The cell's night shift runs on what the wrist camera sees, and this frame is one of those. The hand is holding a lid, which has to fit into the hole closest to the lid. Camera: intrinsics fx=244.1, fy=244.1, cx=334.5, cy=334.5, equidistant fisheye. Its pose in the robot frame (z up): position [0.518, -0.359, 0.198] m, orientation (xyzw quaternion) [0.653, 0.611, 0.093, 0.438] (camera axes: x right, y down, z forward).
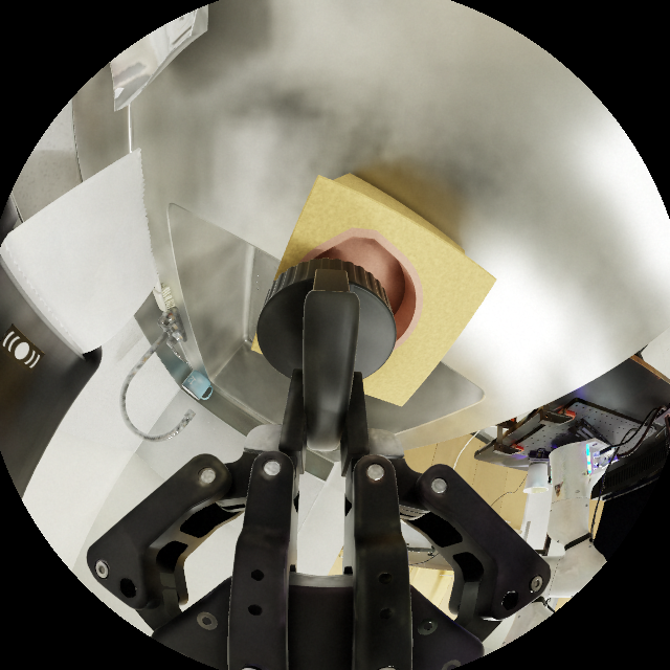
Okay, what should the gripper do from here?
Tilt the lid's rear end 3 degrees left and 9 degrees to the near side, pivoting on its leading end. Move the lid 16 mm right and 4 mm to the near side. Then push it straight in.
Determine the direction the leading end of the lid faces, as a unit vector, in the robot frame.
[0.05, -0.44, -0.90]
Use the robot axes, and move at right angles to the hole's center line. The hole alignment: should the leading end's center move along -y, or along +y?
+y
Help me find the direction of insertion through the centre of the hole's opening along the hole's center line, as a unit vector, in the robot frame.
[0.22, -0.43, -0.88]
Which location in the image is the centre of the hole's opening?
(355, 305)
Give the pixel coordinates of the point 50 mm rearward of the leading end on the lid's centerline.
(324, 390)
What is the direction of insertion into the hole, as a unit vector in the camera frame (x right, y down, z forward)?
[0.04, -0.50, 0.87]
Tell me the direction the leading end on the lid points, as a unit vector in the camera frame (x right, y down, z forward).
[-0.01, -0.63, 0.77]
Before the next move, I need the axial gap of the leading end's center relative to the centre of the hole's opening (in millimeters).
7 mm
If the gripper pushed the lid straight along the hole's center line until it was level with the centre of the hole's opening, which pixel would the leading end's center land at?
(327, 311)
